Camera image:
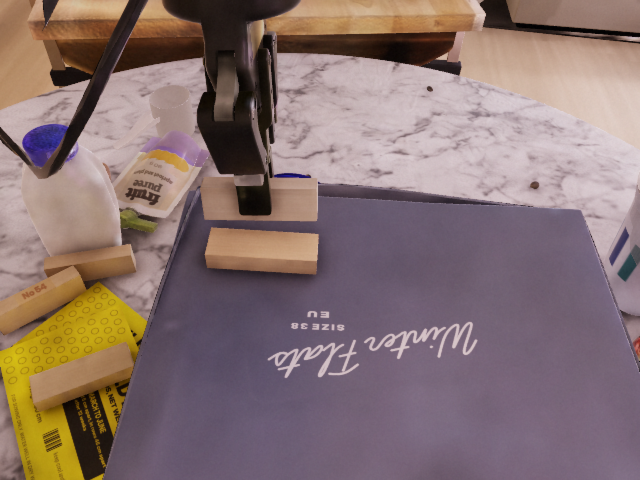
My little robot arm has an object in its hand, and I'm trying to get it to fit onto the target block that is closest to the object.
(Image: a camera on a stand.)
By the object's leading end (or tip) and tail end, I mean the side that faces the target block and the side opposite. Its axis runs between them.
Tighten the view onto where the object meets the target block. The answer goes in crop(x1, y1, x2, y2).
crop(140, 130, 360, 350)
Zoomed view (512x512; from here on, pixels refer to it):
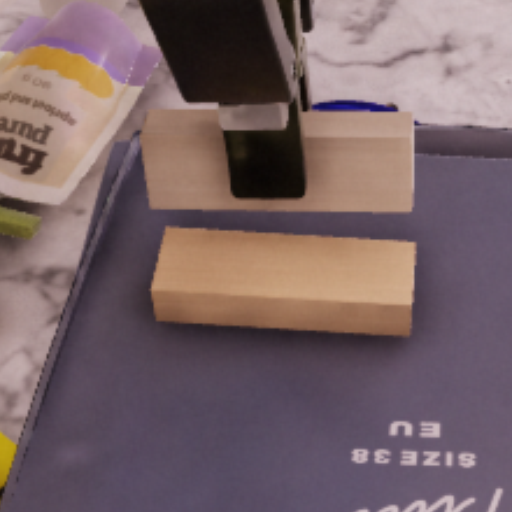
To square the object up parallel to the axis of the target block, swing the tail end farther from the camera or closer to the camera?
Closer
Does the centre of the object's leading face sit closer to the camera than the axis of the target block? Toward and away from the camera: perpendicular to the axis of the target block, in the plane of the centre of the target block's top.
No
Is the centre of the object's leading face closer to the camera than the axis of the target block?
No
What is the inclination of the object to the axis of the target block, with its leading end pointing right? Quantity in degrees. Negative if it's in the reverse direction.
+1.1
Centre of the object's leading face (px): (283, 197)
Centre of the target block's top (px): (285, 265)
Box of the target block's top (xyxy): [148, 224, 416, 306]
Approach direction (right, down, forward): [-0.04, 0.67, 0.74]
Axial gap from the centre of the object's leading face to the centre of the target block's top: 15.6 mm
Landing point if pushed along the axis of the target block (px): (285, 233)
